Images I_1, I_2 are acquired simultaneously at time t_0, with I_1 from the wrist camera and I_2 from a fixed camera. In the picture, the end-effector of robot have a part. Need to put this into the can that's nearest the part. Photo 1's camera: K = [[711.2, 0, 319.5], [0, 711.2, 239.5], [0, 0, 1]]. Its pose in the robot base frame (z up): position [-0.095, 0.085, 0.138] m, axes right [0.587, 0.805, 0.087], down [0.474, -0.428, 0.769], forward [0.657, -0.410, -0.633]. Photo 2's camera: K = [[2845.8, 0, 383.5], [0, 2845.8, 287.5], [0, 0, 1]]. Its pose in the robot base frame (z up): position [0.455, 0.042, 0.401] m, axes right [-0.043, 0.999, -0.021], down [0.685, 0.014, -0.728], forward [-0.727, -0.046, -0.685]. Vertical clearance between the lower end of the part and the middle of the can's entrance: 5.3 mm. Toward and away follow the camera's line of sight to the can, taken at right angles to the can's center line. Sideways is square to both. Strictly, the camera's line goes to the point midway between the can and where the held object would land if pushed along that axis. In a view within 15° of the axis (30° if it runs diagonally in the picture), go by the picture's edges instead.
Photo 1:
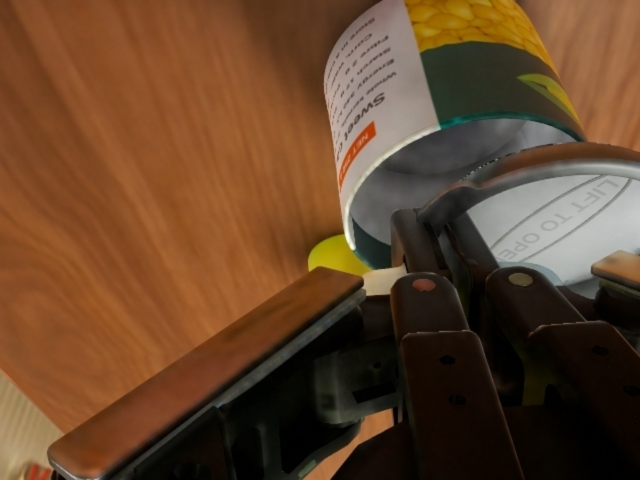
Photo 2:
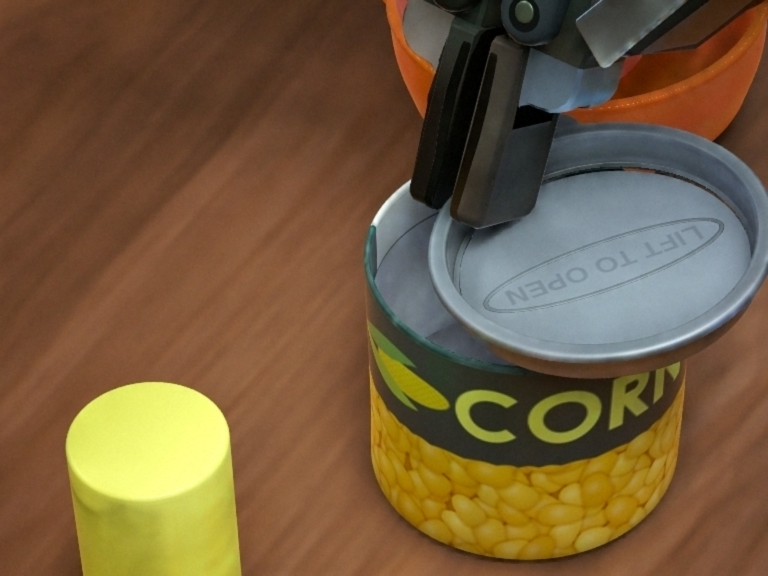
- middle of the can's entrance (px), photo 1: (471, 212)
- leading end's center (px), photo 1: (547, 223)
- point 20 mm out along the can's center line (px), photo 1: (490, 275)
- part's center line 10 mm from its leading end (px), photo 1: (554, 256)
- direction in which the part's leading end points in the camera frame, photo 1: [0.02, -0.81, 0.59]
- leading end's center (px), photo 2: (604, 271)
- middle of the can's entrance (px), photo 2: (528, 254)
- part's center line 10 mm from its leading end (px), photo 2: (600, 232)
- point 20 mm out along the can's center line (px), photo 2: (530, 177)
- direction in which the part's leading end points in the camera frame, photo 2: [0.14, 0.74, 0.66]
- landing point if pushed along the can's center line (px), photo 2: (603, 291)
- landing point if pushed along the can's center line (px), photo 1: (541, 207)
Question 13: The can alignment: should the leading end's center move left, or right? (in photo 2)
left
